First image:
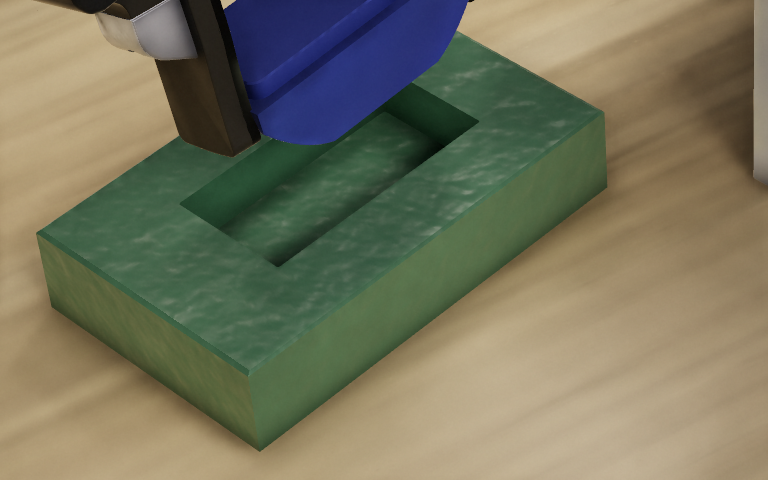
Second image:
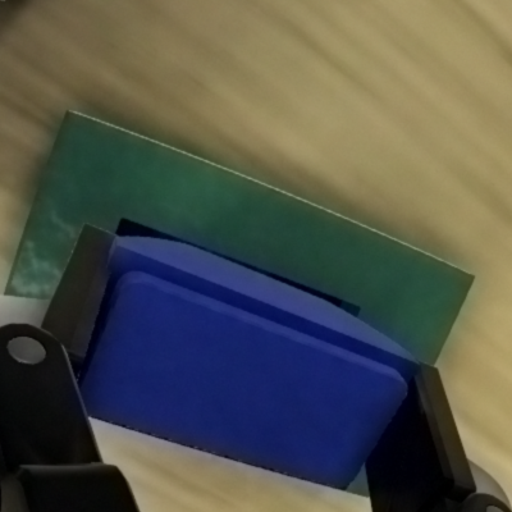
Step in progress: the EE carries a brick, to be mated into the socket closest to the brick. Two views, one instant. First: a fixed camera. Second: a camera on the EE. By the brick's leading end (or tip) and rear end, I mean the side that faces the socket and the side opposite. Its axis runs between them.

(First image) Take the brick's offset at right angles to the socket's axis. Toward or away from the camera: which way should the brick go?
Away from the camera

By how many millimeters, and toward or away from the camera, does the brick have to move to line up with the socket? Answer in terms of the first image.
0.6 mm away from the camera.

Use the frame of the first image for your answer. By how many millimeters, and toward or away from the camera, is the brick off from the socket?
0.6 mm toward the camera.

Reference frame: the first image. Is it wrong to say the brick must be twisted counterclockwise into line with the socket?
No

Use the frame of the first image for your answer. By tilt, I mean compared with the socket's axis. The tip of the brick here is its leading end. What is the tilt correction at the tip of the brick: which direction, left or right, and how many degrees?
Left, 8°

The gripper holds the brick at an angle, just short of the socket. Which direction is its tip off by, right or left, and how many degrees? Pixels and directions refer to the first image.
Right, 8 degrees

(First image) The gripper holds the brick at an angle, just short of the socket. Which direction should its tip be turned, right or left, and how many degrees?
Left, 8 degrees

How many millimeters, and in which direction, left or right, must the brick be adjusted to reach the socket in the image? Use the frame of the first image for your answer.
4.3 mm, left
